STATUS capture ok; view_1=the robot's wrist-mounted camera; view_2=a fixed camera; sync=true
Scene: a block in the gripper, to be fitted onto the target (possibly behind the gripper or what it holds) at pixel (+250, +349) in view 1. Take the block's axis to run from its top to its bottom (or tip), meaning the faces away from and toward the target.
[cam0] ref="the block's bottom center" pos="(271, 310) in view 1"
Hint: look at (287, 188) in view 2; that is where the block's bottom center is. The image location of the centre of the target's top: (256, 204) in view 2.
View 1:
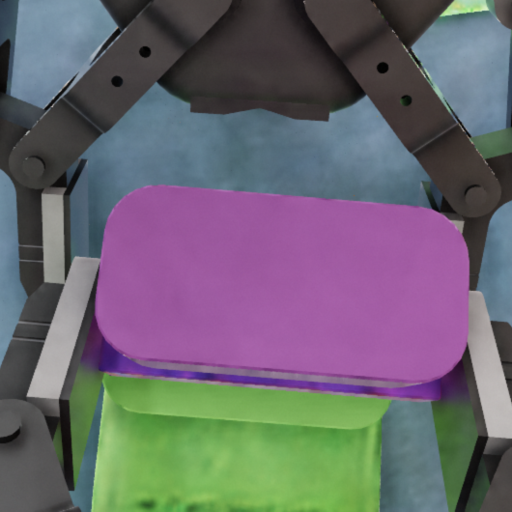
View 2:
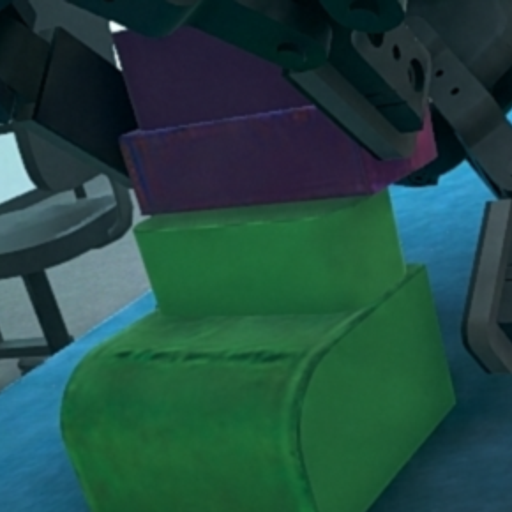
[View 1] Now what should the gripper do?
Shift the block 0.004 m left and 0.008 m down in the image. Then slide it straight on.

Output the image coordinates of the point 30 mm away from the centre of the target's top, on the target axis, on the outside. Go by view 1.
(255, 337)

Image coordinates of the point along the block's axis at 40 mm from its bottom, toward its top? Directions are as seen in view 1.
(282, 283)

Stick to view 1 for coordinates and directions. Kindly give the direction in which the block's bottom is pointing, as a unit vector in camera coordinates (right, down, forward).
[-0.02, 0.27, 0.96]

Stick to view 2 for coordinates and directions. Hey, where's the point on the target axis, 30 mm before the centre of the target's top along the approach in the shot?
(220, 71)

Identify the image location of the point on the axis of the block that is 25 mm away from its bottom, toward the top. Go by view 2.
(259, 79)

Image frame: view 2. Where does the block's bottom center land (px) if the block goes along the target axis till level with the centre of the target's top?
(288, 192)

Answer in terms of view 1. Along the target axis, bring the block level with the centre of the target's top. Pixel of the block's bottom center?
(271, 311)

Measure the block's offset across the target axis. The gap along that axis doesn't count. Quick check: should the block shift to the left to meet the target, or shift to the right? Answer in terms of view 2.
It should shift to the left.

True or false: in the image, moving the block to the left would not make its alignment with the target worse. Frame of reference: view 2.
True
